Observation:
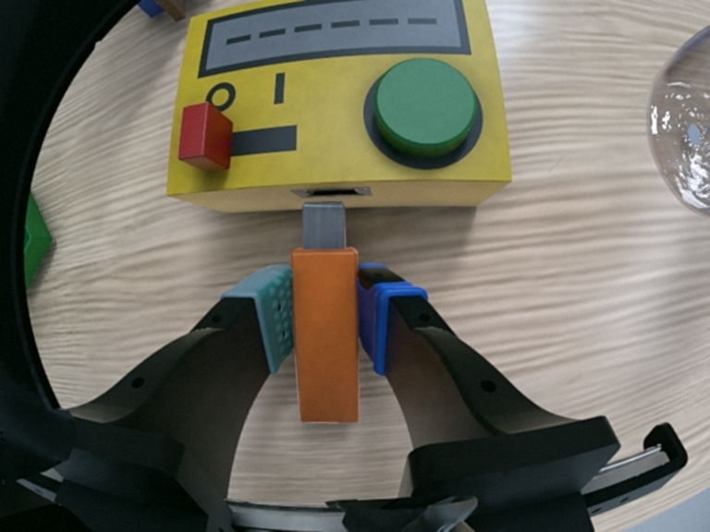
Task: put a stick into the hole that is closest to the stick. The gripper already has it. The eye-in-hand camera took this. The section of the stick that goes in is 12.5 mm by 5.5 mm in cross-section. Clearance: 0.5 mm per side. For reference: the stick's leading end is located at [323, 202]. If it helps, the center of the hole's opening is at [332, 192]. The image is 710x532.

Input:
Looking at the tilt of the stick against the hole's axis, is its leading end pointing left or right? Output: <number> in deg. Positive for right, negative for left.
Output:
-1

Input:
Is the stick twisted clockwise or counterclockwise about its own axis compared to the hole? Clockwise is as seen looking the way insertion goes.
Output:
Clockwise

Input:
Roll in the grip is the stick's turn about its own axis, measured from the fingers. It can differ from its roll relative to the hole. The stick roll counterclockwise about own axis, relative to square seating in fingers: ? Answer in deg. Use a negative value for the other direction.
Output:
2

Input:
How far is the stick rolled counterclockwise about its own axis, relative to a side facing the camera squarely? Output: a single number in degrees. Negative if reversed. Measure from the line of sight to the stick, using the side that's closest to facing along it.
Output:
6

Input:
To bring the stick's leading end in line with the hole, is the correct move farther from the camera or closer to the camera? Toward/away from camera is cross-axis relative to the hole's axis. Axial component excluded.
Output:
Farther

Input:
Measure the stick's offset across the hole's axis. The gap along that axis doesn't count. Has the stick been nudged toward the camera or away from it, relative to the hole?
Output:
Toward it

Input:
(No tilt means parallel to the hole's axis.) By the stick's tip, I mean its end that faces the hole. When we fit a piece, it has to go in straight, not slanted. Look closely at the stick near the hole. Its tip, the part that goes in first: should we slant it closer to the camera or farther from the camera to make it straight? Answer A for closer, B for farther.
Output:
B

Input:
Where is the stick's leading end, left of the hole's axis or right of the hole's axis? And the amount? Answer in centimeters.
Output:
0.28 cm left

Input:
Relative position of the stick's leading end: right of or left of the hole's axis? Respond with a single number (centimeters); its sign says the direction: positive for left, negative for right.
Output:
0.28

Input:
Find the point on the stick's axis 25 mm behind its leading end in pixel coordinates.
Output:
[325, 284]

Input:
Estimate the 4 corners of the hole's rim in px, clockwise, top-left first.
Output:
[306, 191], [354, 189], [357, 194], [312, 195]

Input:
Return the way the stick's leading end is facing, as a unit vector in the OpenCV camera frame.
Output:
[-0.01, -0.99, -0.14]

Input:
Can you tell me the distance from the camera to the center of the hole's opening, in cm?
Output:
11.3 cm

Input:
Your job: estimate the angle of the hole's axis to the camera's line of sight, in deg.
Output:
79

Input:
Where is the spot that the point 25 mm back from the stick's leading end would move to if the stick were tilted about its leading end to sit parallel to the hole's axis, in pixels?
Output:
[324, 285]
